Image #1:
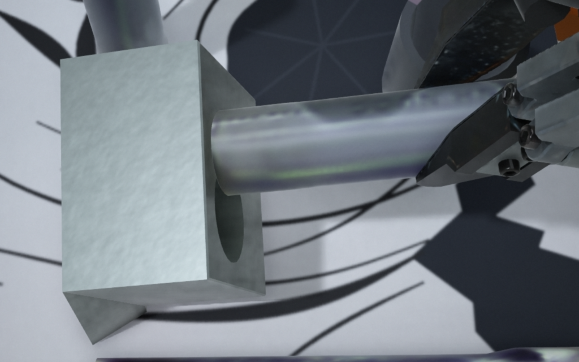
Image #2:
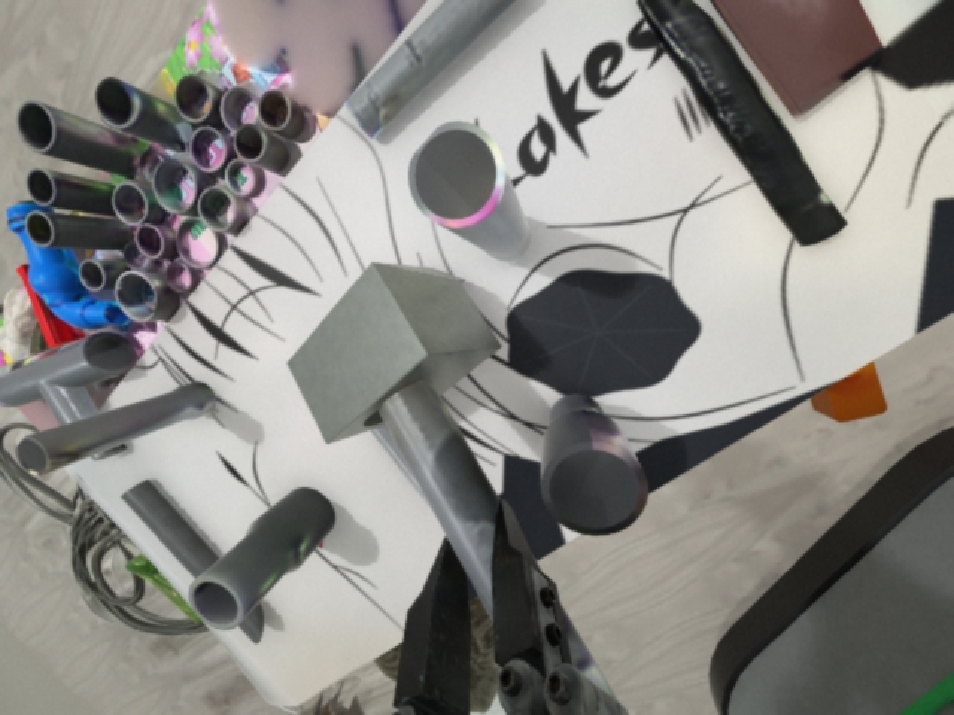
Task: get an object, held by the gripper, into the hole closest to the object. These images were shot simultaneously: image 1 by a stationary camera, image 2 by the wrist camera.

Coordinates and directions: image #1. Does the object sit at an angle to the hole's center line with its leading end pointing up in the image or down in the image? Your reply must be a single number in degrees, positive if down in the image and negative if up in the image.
-1
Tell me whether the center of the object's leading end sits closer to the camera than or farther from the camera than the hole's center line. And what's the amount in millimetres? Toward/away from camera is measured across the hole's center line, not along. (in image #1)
4.3 mm closer
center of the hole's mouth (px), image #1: [229, 213]
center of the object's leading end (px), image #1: [223, 153]
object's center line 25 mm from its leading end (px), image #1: [303, 145]
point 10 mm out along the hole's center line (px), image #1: [260, 210]
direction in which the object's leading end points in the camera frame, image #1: [-0.97, 0.09, 0.21]
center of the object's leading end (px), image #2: [405, 395]
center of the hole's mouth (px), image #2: [393, 409]
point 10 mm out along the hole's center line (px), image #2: [403, 427]
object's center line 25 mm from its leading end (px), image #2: [433, 445]
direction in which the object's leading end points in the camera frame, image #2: [-0.52, -0.83, 0.22]
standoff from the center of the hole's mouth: 1.3 mm
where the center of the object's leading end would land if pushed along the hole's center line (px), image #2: [403, 393]
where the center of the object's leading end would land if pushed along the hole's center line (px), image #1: [219, 153]
